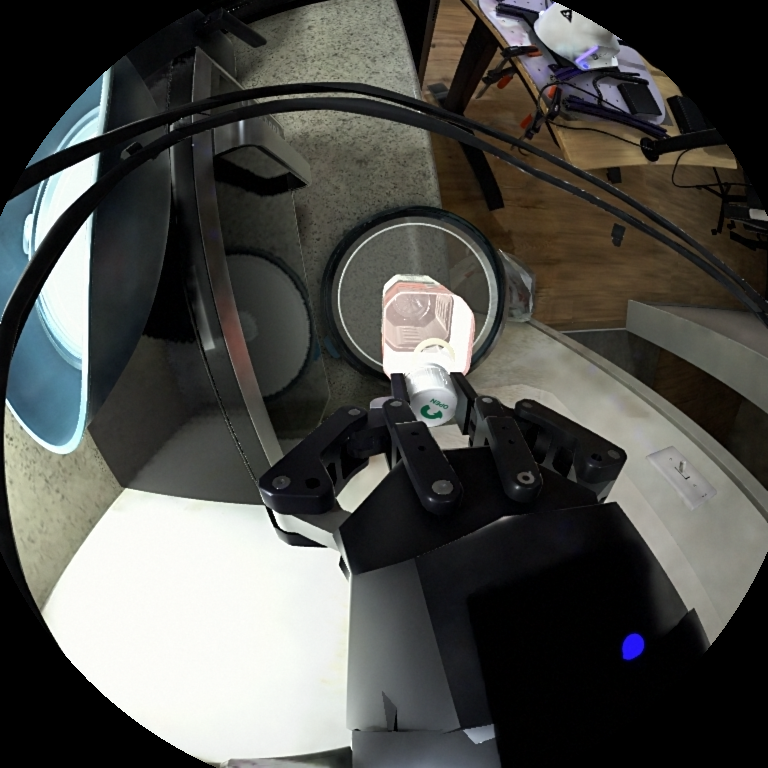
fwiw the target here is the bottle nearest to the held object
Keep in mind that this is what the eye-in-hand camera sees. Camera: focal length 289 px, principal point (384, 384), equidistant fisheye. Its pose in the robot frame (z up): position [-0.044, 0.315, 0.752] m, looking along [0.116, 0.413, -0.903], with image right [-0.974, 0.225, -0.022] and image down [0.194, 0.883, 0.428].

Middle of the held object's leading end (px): (424, 383)
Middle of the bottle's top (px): (438, 372)
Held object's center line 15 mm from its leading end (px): (428, 399)
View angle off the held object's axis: 39 deg
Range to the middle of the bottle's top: 19.0 cm
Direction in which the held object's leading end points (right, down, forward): [-0.04, -0.61, 0.79]
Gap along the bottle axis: 15.0 mm
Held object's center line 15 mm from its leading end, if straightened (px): (427, 394)
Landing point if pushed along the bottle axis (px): (422, 373)
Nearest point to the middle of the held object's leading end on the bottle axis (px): (442, 381)
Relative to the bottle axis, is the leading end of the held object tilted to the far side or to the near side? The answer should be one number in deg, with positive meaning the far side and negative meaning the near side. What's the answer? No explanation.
-13
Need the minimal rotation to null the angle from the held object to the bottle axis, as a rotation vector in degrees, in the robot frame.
[13, 1, 0]
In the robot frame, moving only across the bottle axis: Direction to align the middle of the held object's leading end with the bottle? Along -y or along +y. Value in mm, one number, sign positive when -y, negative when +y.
-1.4
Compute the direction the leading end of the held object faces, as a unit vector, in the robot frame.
[0.01, -0.22, -0.98]
